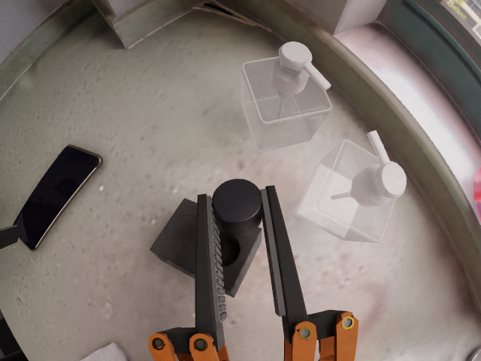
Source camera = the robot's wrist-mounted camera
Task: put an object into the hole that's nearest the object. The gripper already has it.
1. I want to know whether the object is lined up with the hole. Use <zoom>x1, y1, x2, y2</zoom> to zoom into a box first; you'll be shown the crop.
<zoom>190, 150, 350, 310</zoom>
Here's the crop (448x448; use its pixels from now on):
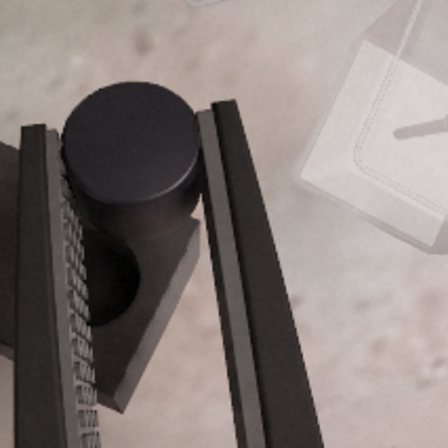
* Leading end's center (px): (138, 182)
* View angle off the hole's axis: 23°
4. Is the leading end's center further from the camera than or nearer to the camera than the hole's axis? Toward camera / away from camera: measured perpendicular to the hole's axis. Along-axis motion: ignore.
Further
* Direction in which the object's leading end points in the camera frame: [0.06, 0.56, 0.83]
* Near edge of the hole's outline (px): (98, 326)
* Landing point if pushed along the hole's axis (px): (148, 252)
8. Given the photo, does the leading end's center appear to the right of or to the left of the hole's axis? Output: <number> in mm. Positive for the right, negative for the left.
+16.5
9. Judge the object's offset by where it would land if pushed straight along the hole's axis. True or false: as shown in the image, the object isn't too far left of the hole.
True
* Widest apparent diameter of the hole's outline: 107 px
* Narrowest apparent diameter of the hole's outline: 98 px
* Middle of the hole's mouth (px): (86, 277)
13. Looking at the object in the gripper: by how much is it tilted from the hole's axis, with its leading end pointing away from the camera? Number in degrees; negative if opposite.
+4
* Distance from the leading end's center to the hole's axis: 16.7 mm
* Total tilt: 4°
